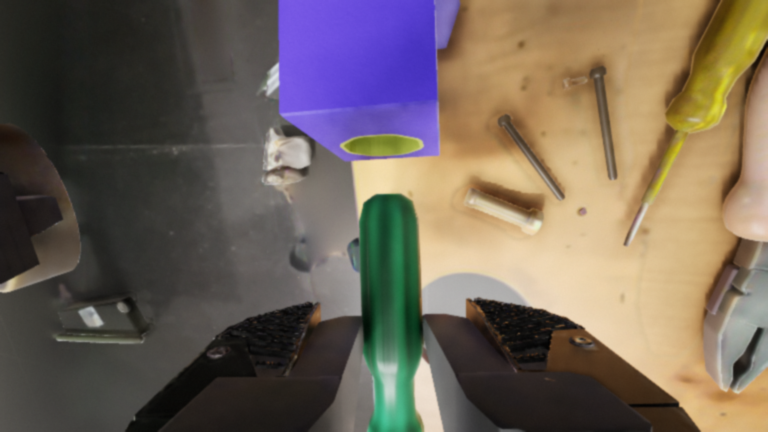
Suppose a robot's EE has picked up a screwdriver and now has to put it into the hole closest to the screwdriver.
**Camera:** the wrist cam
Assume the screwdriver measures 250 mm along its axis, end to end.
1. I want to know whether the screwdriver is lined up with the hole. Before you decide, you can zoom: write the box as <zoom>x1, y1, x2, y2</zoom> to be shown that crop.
<zoom>170, 52, 550, 432</zoom>
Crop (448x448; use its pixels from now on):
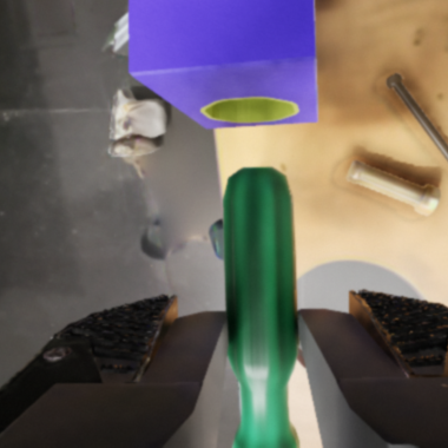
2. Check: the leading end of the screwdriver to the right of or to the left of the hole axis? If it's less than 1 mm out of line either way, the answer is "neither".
right
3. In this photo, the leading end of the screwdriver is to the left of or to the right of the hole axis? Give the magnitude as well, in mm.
right, 1.8 mm
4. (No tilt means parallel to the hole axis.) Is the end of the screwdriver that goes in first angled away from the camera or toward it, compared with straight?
toward
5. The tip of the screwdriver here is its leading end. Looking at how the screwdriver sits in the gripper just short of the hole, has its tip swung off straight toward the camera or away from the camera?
Its tip has swung 8° toward the camera.
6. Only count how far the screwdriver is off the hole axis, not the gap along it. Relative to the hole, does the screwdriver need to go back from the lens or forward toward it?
Forward toward the lens, 7.3 mm.
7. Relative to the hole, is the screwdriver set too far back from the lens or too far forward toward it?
Too far back from the lens, 7.3 mm.
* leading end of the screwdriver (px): (257, 167)
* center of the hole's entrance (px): (250, 111)
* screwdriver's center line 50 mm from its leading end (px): (261, 316)
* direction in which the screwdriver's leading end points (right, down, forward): [-0.03, -1.00, -0.08]
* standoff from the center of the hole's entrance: 16.3 mm
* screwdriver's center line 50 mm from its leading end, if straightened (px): (260, 323)
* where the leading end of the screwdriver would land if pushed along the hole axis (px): (256, 117)
